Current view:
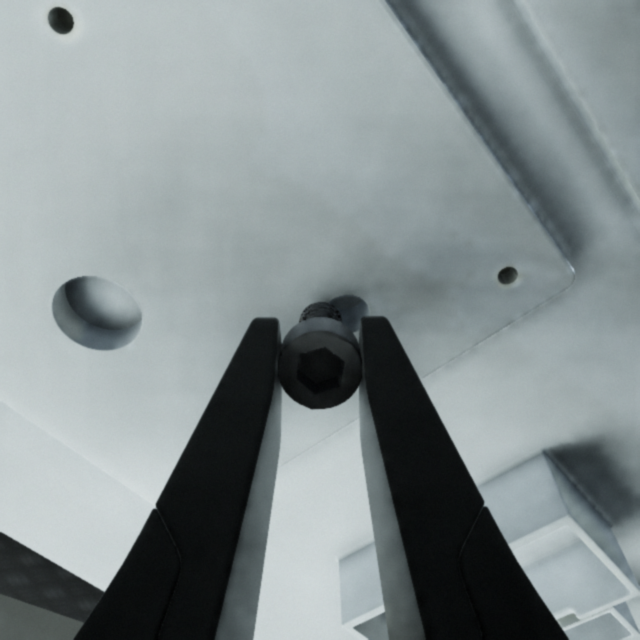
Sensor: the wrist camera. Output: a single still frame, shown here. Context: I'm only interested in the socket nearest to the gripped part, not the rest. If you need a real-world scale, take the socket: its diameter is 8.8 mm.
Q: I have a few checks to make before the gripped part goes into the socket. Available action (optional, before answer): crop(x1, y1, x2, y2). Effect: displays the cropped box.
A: crop(170, 230, 420, 480)
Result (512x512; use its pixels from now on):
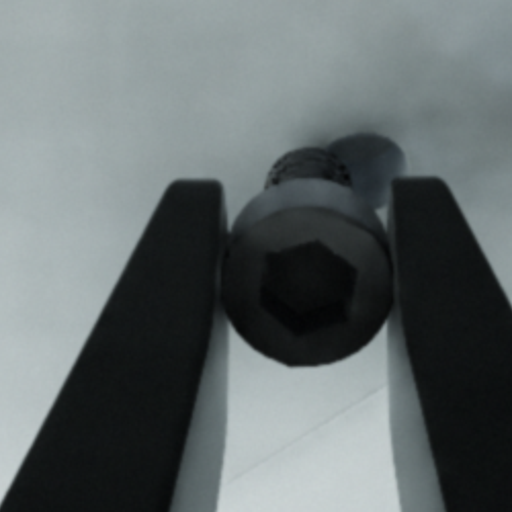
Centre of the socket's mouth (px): [362, 173]
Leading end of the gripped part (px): [308, 188]
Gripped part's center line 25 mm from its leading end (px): [307, 275]
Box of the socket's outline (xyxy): [316, 134, 407, 211]
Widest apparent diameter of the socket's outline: 91 px
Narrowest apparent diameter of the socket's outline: 77 px
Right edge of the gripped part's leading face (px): [352, 185]
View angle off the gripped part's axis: 15°
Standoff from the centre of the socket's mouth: 0.3 cm
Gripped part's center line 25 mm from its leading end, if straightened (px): [313, 361]
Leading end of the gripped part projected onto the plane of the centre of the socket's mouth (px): [308, 171]
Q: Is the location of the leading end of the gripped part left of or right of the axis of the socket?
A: Left
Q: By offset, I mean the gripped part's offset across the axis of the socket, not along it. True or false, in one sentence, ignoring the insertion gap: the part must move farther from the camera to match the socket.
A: True, it must move farther from the camera.
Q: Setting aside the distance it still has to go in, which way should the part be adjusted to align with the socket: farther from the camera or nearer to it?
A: Farther
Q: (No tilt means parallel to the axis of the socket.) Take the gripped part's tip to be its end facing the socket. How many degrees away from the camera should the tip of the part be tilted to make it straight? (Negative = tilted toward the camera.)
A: -18°
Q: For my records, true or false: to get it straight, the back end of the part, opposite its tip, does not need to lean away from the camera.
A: False
